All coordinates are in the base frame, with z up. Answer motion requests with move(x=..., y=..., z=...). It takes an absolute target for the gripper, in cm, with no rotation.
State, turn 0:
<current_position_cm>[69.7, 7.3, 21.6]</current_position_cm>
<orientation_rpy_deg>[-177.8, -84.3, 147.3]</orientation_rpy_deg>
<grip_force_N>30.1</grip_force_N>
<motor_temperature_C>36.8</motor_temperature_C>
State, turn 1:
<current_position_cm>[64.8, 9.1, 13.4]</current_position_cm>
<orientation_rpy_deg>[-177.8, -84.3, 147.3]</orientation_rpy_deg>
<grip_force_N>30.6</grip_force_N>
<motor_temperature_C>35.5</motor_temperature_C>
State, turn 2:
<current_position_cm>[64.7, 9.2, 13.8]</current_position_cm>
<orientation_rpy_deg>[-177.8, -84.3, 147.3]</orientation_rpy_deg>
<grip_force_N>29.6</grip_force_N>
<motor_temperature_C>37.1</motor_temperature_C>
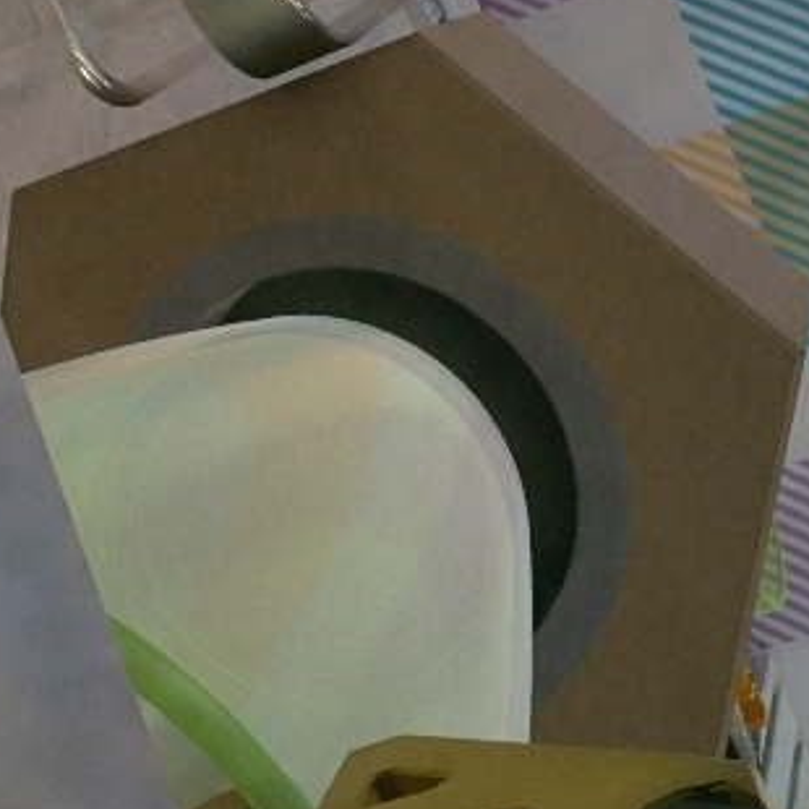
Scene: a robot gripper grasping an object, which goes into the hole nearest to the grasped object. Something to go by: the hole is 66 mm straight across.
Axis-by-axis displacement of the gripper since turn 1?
[-0.1, 0.1, 0.4]

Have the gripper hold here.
move(x=64.7, y=9.2, z=13.8)
